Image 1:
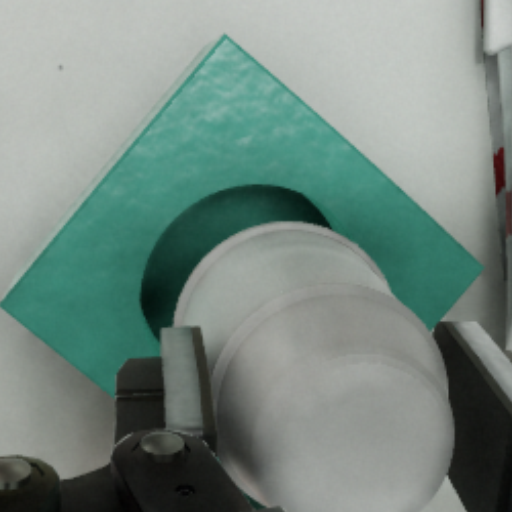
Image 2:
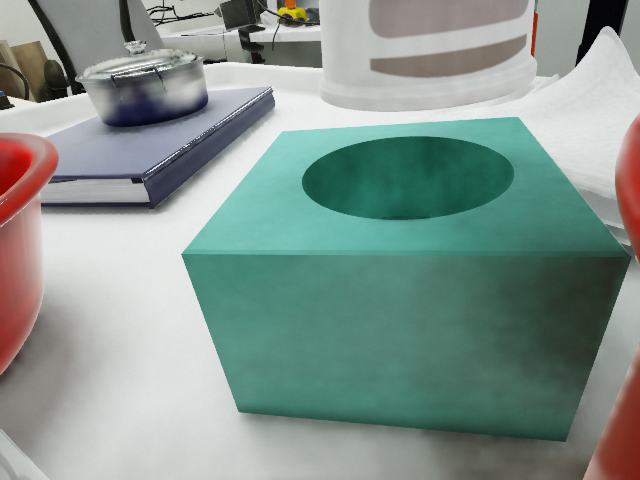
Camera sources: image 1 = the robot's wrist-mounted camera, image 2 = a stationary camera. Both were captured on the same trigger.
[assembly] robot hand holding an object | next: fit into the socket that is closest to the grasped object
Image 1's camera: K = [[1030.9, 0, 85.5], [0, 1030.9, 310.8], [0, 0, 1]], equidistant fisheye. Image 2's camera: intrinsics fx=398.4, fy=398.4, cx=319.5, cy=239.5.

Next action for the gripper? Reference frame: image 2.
Move the object 4 mm to the left. Then push it straight in.
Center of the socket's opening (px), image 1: (256, 301)
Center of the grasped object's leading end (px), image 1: (285, 334)
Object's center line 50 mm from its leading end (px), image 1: (331, 407)
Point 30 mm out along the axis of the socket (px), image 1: (277, 331)
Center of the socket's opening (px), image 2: (402, 169)
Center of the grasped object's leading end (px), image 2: (420, 82)
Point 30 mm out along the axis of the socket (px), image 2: (401, 37)
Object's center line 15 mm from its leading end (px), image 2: (420, 5)
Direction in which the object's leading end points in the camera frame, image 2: [0.13, 0.84, 0.53]
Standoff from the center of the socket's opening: 21 mm
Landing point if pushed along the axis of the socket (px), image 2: (419, 168)
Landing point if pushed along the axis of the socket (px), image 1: (270, 313)
